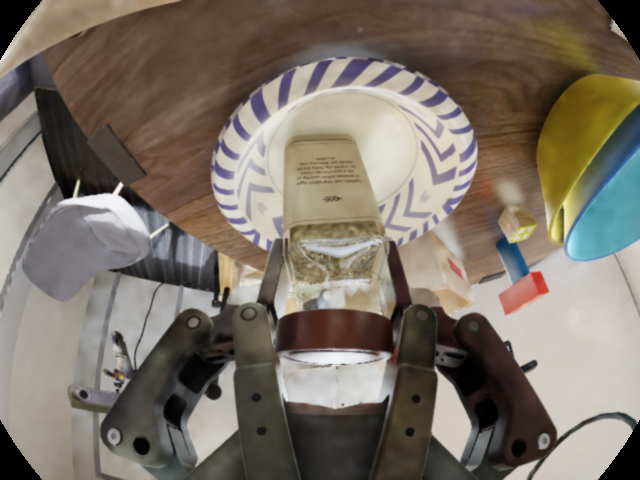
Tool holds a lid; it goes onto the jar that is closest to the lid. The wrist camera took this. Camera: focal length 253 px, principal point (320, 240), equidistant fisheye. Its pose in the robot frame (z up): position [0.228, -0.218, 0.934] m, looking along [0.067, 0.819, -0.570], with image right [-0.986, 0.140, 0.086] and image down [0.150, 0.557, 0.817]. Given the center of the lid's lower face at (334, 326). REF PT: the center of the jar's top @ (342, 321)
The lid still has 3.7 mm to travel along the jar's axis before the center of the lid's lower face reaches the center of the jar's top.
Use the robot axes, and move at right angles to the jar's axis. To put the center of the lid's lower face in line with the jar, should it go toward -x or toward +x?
-x
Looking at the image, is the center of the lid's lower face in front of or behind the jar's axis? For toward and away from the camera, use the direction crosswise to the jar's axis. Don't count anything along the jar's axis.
In front
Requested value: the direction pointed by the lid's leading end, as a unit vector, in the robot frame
[-0.12, 0.02, -0.99]
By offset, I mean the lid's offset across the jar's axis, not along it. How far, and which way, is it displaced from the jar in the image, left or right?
3 mm left
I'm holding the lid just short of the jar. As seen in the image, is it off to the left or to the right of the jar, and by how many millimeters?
To the left, 3 mm
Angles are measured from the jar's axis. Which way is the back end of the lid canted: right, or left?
It's canted left.
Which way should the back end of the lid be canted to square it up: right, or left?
It should be canted right.
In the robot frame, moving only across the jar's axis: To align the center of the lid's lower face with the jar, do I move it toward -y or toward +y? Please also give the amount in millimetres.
6 mm +y
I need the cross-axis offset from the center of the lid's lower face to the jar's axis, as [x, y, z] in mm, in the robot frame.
[-3.2, 6.3, 0.0]
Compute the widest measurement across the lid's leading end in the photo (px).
115
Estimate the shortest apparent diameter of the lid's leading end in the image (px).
31
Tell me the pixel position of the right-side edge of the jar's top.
(388, 314)
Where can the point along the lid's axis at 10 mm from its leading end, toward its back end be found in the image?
(333, 352)
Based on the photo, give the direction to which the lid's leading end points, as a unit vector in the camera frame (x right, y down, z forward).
[0.04, -0.82, 0.57]
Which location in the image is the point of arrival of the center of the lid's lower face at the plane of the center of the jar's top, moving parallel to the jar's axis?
(333, 317)
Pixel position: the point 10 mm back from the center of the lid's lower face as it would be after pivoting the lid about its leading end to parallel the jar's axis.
(337, 352)
